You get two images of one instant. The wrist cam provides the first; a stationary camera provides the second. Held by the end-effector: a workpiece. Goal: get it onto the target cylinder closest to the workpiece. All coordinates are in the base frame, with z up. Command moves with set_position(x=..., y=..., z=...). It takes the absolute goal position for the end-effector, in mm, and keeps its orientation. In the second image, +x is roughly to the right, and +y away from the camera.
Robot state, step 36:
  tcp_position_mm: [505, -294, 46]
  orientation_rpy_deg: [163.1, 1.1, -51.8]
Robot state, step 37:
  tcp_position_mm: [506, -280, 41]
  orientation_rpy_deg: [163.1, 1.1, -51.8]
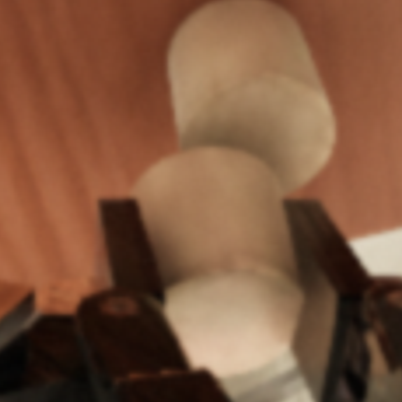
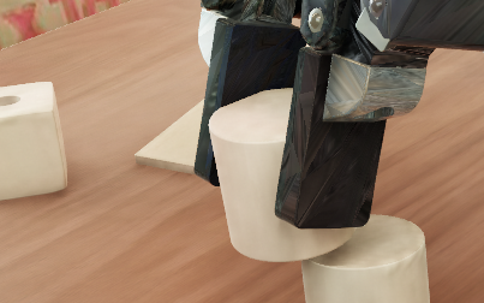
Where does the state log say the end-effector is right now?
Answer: [506, -280, 41]
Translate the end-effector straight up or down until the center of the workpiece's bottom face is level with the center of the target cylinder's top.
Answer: set_position(x=506, y=-280, z=38)
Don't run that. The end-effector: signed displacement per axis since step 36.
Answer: [1, 14, -5]
